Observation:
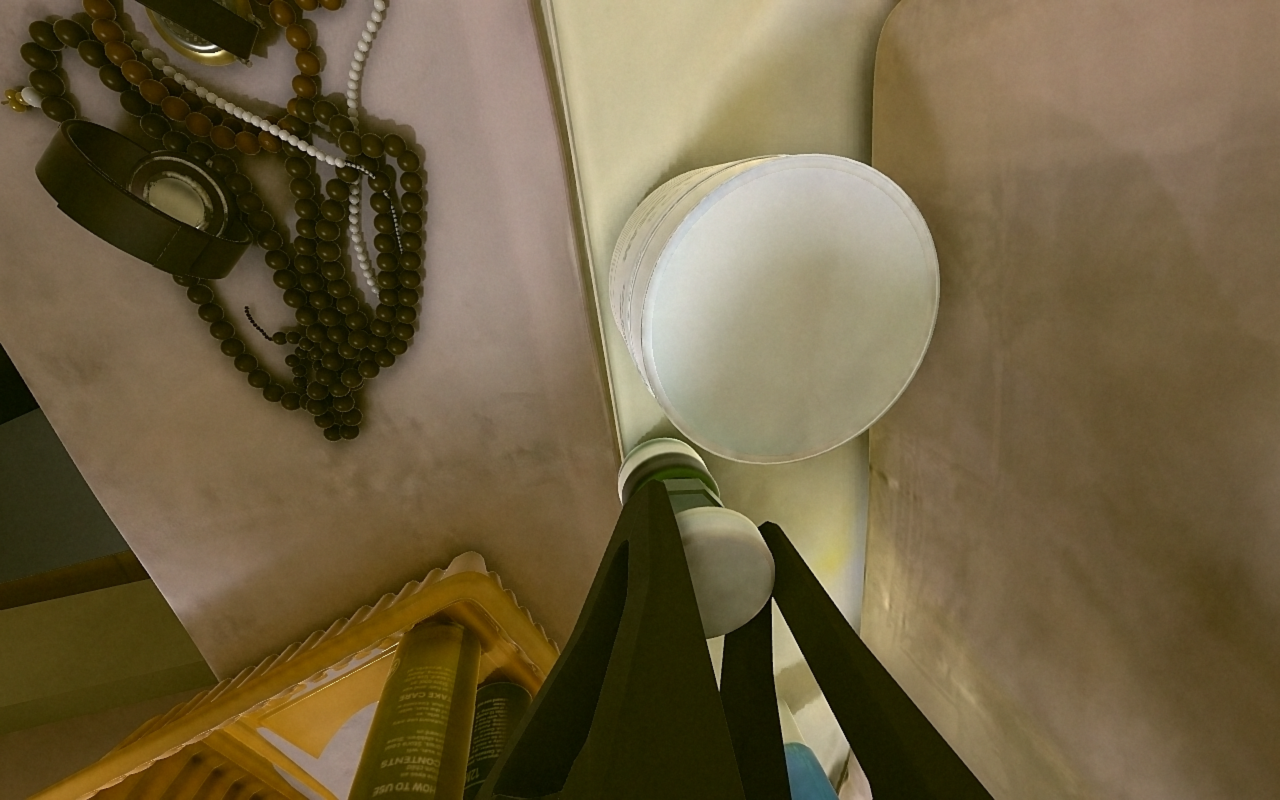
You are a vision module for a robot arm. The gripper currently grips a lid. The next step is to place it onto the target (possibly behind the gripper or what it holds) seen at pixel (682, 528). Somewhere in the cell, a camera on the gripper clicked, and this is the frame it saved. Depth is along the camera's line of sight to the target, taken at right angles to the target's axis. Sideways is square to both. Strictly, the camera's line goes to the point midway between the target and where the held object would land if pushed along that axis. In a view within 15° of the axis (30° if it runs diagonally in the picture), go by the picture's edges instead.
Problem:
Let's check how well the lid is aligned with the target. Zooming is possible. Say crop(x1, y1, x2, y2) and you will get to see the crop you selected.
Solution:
crop(580, 400, 850, 670)
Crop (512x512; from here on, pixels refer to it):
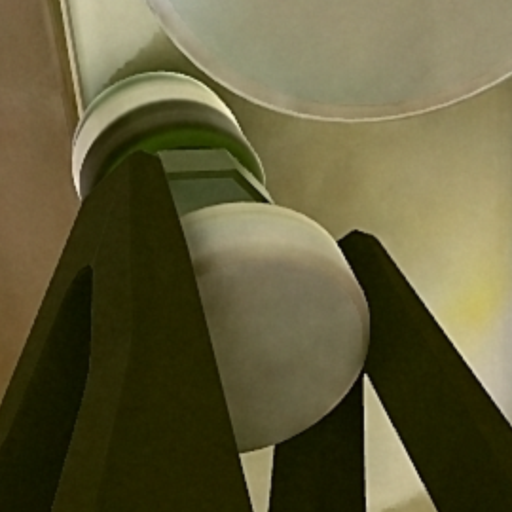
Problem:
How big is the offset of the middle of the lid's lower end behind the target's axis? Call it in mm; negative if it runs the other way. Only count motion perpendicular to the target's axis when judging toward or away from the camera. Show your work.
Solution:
Leading end at (224, 307), target at (193, 243)
Gap along the axis ≈ 23.5 mm
Pushed straight on, it lands at (179, 204)
Its miss has a component of 42.3 px toward the viewer
Scale that way ≈ 5.46 px/mm
Offset = 42.3 / 5.46 = 7.7 mm
=> -7.7
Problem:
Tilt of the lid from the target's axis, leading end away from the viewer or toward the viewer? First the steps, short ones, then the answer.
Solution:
Leading end at (224, 307)
10 mm back along its center line: (245, 366)
If it were straight, that would be at (248, 363)
The difference has a component of 2.2 px away from the viewer
At about 6.41 px/mm, that's 2.2 / 6.41 = 0.3 mm
Its rear end leans asin(0.3 / 10) = 2° that way, so its leading end points toward the viewer
=> Toward
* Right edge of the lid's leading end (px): (344, 259)
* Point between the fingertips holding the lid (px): (232, 214)
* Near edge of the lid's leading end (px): (183, 212)
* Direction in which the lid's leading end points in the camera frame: [-0.16, -0.41, 0.90]
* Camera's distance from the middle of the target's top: 15.5 cm
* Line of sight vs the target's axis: 39°
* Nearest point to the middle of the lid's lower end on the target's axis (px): (239, 351)
